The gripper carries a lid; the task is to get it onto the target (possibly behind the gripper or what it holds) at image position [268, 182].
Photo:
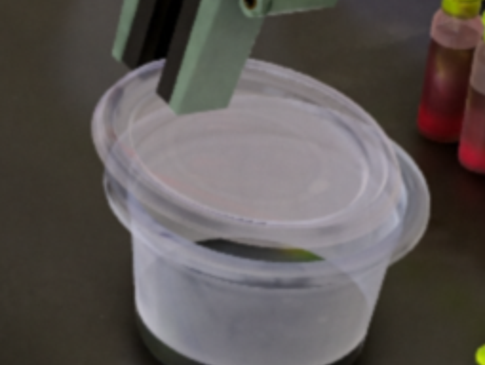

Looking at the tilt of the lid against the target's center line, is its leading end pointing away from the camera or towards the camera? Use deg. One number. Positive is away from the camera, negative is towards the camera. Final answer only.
0

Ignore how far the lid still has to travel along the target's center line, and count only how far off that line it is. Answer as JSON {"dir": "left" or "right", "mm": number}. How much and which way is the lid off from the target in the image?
{"dir": "left", "mm": 7.8}

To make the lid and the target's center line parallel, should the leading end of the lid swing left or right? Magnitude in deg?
Right, 6 degrees

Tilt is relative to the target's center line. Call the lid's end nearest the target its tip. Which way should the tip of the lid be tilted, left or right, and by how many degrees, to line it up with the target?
Right, 6 degrees

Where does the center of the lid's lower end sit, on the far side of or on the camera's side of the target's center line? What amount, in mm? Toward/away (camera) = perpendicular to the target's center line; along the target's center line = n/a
Far side, 0.8 mm

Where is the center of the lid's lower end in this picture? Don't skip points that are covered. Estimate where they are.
[247, 155]

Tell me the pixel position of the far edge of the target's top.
[279, 95]

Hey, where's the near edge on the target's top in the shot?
[257, 274]

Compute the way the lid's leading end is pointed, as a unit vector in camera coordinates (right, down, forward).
[-0.24, 0.78, 0.58]

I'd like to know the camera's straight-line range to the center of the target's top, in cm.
126.3 cm

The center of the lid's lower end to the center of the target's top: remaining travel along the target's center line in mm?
8.4 mm

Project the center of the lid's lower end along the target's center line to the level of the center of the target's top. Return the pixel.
[244, 177]
